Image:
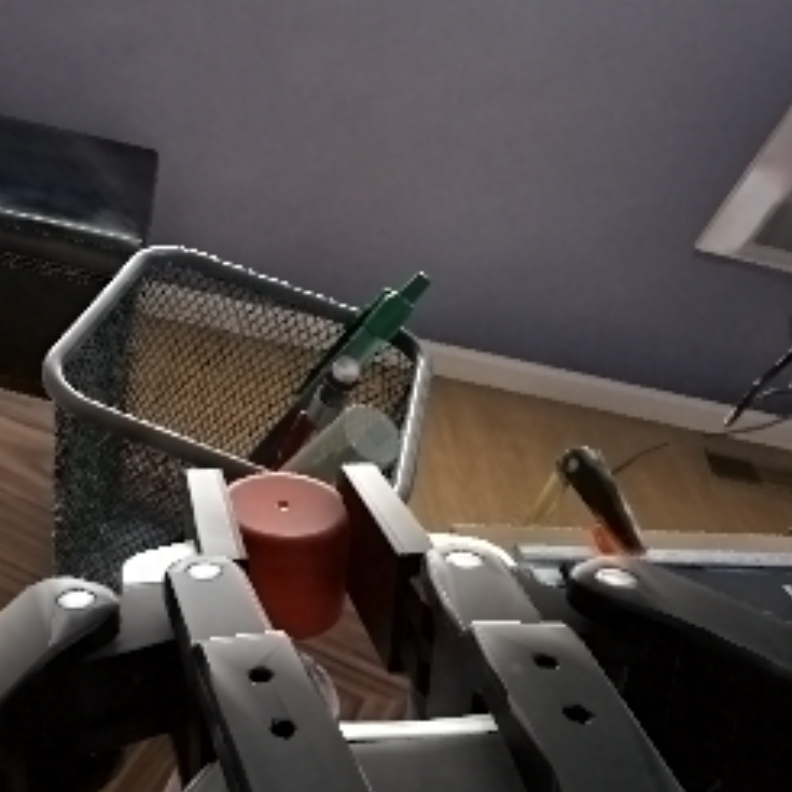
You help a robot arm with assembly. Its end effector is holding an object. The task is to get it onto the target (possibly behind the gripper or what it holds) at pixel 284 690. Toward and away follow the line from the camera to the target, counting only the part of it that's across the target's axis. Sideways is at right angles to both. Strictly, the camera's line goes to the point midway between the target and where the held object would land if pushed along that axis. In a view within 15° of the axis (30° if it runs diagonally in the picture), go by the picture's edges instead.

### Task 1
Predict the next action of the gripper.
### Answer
Tilt the object's tail end 17 degrees right and 5 degrees to the near side, pivoting on its leading end. Shift the object 9.8 mm right and 3.8 mm to the near side. Then push it straight on.
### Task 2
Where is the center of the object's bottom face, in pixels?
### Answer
x=276, y=598
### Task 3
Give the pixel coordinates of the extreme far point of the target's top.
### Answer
x=303, y=652
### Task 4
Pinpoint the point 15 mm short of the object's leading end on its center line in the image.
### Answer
x=281, y=534
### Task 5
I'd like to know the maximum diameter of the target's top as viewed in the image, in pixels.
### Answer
118
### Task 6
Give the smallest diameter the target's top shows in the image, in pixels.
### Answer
88
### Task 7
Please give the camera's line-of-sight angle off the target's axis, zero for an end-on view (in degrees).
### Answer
40
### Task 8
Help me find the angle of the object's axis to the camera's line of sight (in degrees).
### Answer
52
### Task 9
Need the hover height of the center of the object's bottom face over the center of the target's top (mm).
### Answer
18.7
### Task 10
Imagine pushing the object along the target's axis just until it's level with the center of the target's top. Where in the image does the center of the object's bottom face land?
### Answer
x=248, y=654
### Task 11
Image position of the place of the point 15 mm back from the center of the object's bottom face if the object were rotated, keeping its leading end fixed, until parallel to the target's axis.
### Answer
x=302, y=547
